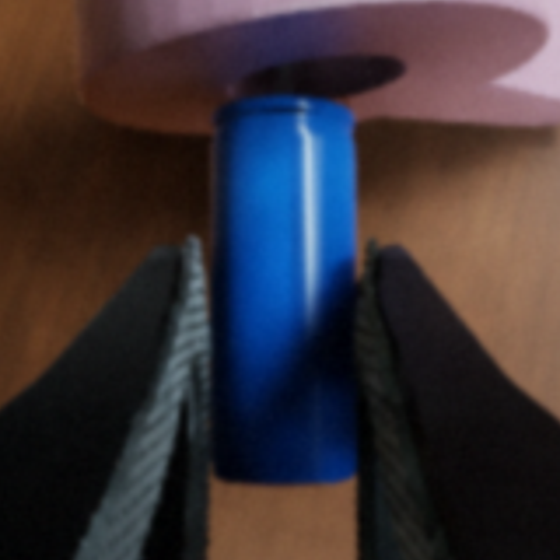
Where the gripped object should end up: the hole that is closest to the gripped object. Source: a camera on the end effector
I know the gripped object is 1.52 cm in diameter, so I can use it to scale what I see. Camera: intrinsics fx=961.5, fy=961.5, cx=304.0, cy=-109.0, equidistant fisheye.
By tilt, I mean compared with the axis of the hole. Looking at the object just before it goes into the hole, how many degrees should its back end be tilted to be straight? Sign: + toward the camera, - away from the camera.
-4.7°
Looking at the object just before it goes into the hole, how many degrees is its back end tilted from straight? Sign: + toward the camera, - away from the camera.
+4.7°
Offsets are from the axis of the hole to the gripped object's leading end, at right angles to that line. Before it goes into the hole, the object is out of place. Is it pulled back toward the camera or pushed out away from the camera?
Pulled back
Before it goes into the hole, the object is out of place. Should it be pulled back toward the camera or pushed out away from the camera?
Pushed out
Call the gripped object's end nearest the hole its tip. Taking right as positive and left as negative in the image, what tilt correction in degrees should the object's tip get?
-6.9°
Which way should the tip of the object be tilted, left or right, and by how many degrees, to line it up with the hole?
Left, 6.9 degrees
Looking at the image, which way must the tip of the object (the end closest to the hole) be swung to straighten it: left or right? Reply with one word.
left
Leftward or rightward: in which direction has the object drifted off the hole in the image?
Leftward
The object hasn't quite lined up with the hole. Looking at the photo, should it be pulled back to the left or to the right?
It should be pulled back to the right.
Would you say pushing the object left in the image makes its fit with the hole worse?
Yes
